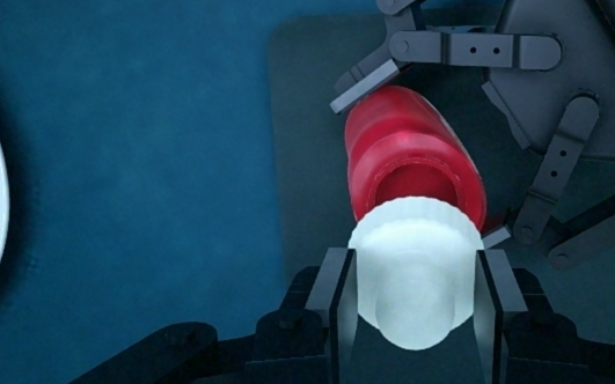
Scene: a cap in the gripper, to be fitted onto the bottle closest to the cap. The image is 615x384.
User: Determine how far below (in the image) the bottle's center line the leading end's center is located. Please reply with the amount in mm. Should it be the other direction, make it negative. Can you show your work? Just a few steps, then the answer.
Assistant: Leading end at (415, 256), bottle at (416, 206)
Gap along the axis ≈ 12.2 mm
Pushed straight on, it lands at (415, 246)
Its miss has a component of 40.0 px toward the bottom of the picture
Scale that way ≈ 3.25 px/mm
Offset = 40.0 / 3.25 = 12.3 mm
=> 12.3
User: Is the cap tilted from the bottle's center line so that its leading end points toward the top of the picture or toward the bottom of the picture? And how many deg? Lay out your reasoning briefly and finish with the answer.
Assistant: Leading end at (415, 256)
30 mm back along its center line: (415, 323)
If it were straight, that would be at (415, 289)
The difference has a component of 35.5 px toward the bottom of the picture
At about 4.04 px/mm, that's 35.5 / 4.04 = 8.8 mm
Its tail end leans asin(8.8 / 30) = 17° that way, so its leading end points toward the top of the picture
=> Up, 17°
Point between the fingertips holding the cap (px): (415, 293)
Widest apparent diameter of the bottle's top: 101 px
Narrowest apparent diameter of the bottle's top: 98 px
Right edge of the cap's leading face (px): (484, 257)
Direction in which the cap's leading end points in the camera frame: [0.01, -0.44, 0.90]
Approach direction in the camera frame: [0.01, -0.16, 0.99]
